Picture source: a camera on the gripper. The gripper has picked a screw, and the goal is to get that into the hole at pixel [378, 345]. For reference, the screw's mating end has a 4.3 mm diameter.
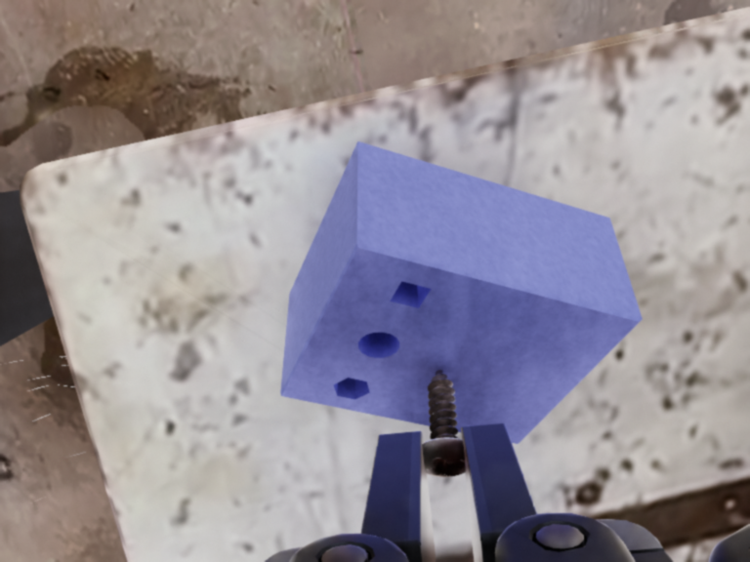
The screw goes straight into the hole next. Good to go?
Not yet. Swing the screw's rear end 3.4° toward the camera, pivoting on its leading end. Move the screw 9.3 mm left and 7.3 mm toward the camera. Then guide it straight in.
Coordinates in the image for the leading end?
(439, 371)
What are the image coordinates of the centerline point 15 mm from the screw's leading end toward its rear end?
(444, 457)
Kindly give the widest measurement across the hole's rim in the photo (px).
42 px
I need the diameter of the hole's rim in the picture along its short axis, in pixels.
26 px
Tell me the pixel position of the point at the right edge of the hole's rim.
(400, 344)
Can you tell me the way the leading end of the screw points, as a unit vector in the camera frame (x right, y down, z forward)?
[0.00, -0.77, 0.63]
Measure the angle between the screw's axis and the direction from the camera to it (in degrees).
57.6°
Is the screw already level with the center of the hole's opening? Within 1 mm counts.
Yes
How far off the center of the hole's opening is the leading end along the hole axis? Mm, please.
0.2 mm
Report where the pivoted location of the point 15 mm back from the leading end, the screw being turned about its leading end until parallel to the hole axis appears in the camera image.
(445, 454)
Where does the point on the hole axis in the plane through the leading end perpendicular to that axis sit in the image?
(379, 346)
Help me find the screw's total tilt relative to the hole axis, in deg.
3.5°
